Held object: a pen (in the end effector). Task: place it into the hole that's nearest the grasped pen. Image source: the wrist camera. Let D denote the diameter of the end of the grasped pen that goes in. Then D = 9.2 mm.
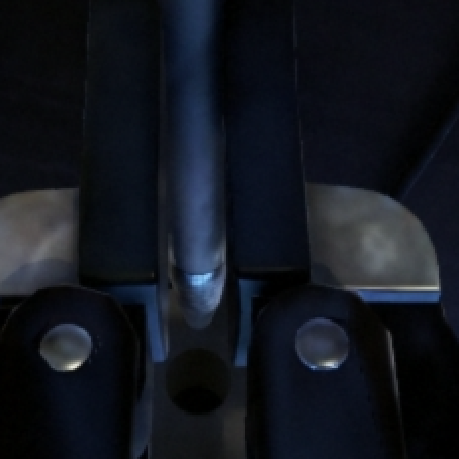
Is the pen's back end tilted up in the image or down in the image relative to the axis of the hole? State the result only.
Up
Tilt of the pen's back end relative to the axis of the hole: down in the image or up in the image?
Up
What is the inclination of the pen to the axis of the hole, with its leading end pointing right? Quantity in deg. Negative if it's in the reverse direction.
+1
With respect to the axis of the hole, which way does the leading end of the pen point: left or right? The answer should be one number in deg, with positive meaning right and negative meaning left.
+1
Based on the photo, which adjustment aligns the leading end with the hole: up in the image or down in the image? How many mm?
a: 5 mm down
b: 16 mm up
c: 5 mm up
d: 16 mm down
a
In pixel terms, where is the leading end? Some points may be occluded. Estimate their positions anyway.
(198, 316)
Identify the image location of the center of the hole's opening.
(198, 380)
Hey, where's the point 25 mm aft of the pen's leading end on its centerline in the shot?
(197, 232)
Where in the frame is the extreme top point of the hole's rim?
(197, 348)
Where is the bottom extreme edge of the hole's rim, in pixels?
(198, 414)
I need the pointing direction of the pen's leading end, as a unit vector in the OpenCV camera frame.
[0.04, 0.55, 0.83]
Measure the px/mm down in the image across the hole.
5.9
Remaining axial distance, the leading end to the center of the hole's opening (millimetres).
Unclear when looking along the axis: roughly 15 to 38 mm. A side view would help.
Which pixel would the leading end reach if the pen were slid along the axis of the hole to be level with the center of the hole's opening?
(197, 353)
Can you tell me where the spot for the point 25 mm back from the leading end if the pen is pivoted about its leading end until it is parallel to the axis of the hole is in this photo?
(200, 268)
